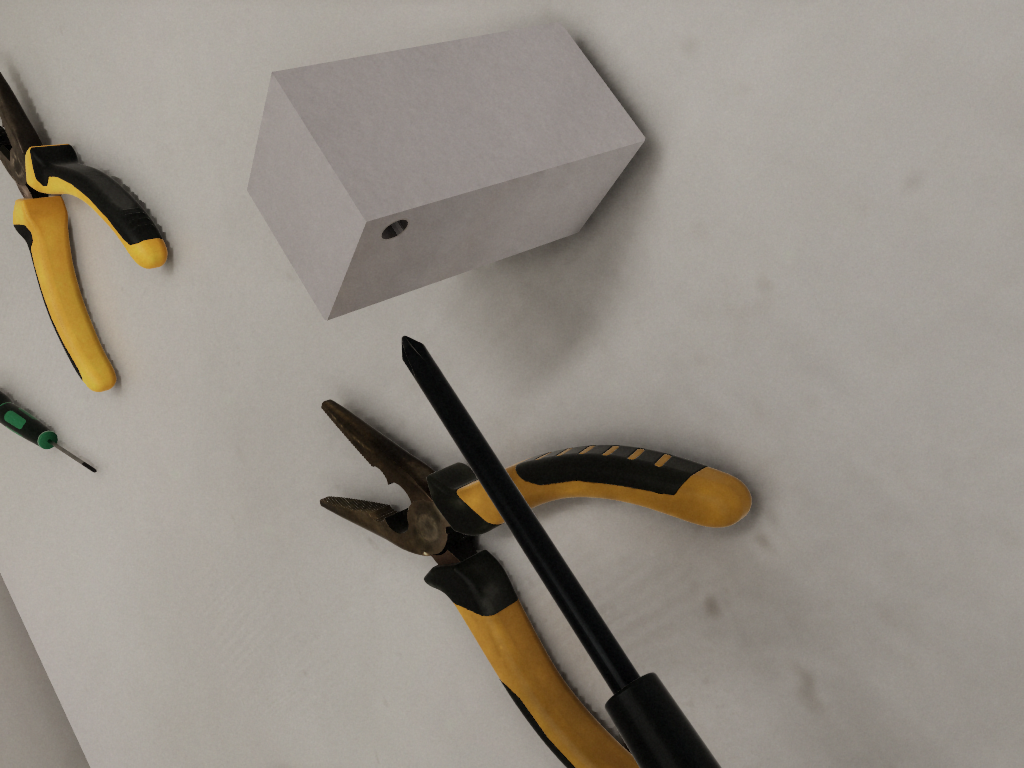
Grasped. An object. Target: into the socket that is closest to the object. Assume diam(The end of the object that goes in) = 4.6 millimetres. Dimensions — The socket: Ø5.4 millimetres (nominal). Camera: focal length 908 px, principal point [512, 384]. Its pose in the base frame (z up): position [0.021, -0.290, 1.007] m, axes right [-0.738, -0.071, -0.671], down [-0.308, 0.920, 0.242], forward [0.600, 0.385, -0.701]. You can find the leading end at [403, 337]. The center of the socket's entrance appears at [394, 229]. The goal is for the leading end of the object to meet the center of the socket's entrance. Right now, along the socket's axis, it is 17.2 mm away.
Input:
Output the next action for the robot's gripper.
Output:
Tilt the object's back end 15° away from the viewer, pivoting on its leading end. Move the object 8.8 mm to the right and 2.7 mm toward the viewer. Then push it straight in.
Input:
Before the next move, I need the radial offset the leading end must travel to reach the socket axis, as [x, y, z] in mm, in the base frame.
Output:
[-5.1, -6.2, -4.6]
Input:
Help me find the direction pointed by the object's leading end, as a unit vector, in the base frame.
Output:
[0.88, -0.46, -0.16]
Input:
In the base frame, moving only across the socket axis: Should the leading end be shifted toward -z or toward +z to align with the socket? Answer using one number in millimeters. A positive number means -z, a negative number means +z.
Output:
4.6
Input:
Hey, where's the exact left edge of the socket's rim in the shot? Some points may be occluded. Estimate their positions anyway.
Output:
[381, 237]
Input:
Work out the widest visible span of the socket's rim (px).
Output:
30 px
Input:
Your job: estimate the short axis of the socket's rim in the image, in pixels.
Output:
13 px
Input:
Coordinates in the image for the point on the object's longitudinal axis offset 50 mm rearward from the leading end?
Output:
[551, 569]
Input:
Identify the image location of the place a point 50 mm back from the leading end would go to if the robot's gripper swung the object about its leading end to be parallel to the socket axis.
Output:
[555, 582]
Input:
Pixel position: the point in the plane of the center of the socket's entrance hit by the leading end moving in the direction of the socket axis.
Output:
[356, 260]
